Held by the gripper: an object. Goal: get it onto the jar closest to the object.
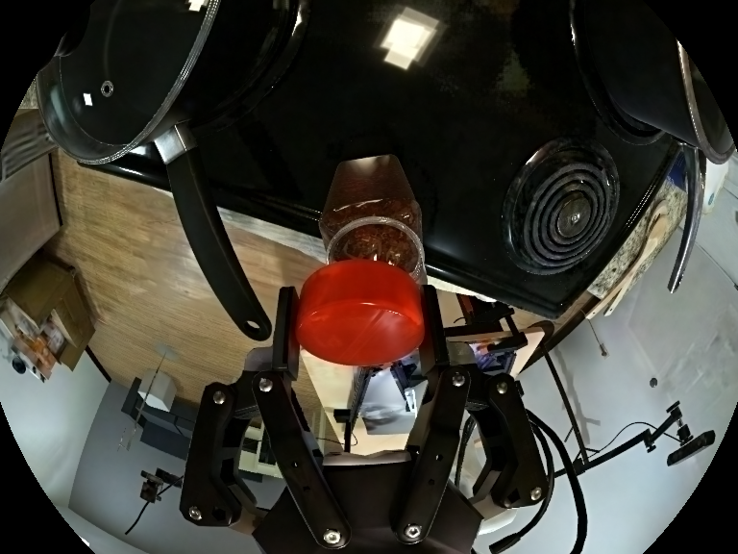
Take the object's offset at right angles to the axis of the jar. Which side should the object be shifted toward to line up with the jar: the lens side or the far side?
the lens side
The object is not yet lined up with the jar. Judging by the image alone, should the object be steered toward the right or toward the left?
Toward the right
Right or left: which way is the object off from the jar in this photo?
It's off to the left.
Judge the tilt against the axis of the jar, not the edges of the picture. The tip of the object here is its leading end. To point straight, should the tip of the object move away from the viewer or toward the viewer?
away
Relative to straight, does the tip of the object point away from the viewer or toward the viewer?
toward
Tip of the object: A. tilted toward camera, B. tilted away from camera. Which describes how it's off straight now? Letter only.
A
